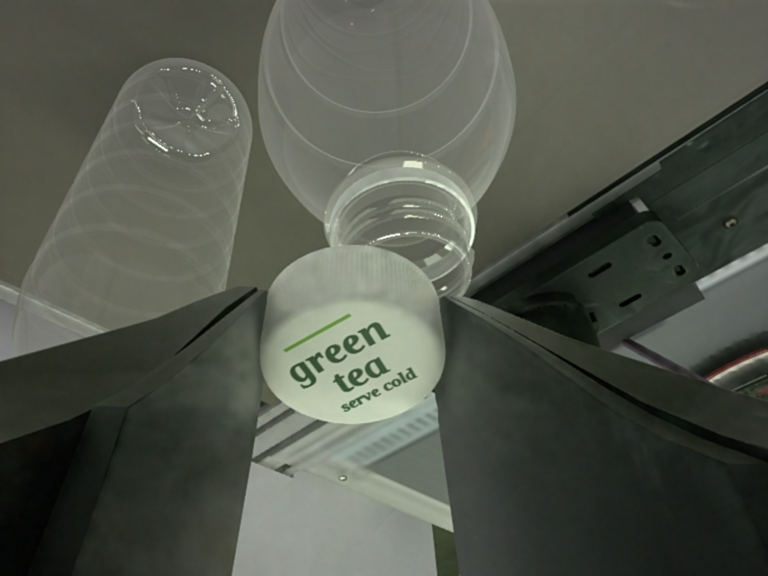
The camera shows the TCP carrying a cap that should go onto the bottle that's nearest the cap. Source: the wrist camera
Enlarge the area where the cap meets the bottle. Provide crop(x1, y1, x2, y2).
crop(130, 30, 520, 420)
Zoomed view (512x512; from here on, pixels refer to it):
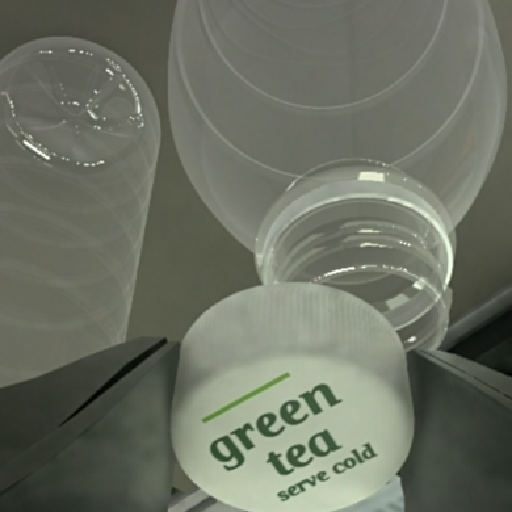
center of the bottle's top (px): (364, 328)
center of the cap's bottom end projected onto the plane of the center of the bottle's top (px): (290, 318)
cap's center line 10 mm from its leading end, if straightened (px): (294, 435)
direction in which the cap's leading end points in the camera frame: [-0.05, -0.63, 0.78]
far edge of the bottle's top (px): (365, 384)
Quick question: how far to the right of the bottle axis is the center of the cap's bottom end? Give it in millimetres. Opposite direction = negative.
-10.5
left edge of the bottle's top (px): (278, 335)
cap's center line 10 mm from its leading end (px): (293, 429)
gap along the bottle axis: 10.9 mm
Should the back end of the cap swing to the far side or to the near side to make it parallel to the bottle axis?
far side
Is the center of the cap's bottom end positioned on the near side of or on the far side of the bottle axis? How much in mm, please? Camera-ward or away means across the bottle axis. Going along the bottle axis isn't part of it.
near side, 3.2 mm
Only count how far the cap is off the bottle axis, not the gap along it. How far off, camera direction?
3.2 mm too close to the camera.
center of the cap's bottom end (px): (292, 375)
